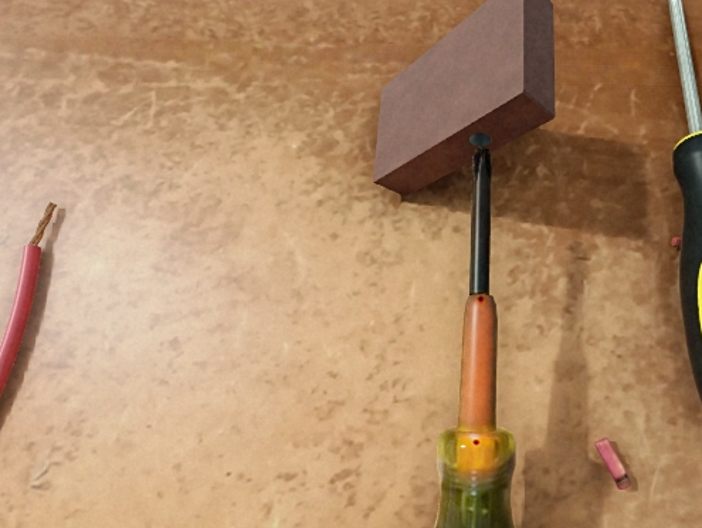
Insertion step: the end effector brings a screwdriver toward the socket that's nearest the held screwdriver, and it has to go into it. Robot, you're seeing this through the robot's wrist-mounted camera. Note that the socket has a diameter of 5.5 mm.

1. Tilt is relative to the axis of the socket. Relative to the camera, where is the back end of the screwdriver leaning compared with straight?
Away from the camera
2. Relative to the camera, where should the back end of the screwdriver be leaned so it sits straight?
Toward the camera
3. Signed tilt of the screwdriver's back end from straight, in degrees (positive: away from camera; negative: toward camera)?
+6°
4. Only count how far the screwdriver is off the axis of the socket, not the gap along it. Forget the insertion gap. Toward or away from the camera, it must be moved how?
Away from the camera
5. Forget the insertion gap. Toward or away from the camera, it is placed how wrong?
Too much toward the camera
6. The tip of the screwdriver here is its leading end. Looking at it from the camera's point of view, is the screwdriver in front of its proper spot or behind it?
front
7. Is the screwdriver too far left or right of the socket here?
right
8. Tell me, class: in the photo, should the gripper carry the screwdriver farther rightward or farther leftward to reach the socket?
It should carry it farther leftward.
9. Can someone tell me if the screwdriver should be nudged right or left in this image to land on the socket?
It should be nudged left.
